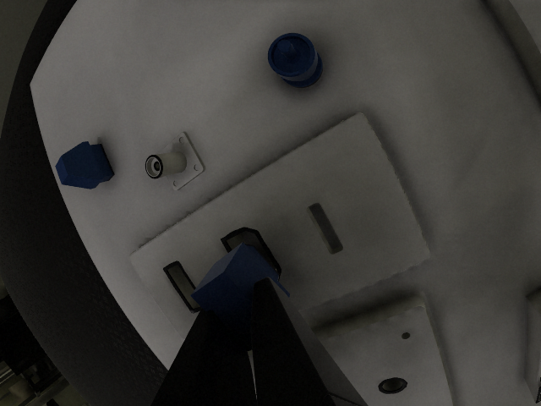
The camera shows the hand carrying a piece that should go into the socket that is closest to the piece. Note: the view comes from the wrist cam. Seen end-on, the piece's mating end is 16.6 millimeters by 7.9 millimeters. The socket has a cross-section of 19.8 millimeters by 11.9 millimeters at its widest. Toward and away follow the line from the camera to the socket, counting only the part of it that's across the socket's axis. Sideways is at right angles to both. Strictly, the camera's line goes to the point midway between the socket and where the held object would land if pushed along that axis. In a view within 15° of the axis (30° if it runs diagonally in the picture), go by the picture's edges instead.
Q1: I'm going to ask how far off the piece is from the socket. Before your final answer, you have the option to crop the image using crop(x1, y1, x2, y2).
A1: crop(170, 210, 340, 380)
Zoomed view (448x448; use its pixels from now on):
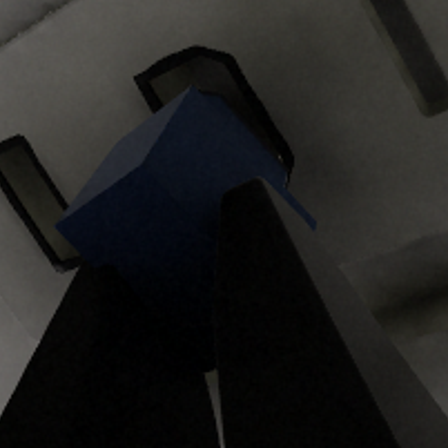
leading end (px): [231, 148]
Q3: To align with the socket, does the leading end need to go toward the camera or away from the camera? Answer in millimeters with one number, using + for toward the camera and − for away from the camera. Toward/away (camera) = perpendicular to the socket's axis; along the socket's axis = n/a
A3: -2
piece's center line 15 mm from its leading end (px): [204, 212]
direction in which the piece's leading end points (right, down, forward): [0.14, -0.23, 0.96]
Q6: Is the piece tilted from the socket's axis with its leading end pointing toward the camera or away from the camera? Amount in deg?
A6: away, 6 deg
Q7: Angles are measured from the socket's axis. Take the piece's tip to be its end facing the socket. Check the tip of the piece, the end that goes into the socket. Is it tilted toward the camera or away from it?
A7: Away from it
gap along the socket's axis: 5 mm
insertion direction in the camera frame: [0.30, -0.24, 0.92]
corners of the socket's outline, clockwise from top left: [145, 82], [215, 46], [293, 176], [221, 204]
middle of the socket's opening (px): [218, 129]
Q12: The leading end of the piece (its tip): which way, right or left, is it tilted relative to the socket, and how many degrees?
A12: Left, 7°
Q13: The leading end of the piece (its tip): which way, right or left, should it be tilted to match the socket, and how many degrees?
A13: Right, 7°
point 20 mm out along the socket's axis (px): [151, 207]
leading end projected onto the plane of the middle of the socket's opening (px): [244, 131]
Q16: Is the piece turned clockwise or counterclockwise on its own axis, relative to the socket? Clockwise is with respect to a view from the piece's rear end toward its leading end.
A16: counterclockwise
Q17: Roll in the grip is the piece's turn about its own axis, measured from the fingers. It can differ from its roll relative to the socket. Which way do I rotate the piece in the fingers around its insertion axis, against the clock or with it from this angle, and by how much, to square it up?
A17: With the clock, 9°
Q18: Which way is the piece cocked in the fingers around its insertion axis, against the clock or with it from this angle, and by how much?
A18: Against the clock, 9°
